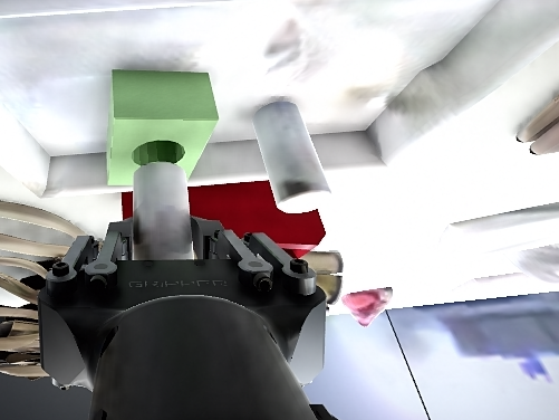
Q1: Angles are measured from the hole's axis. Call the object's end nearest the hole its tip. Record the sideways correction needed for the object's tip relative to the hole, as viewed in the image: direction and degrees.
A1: Left, 3°
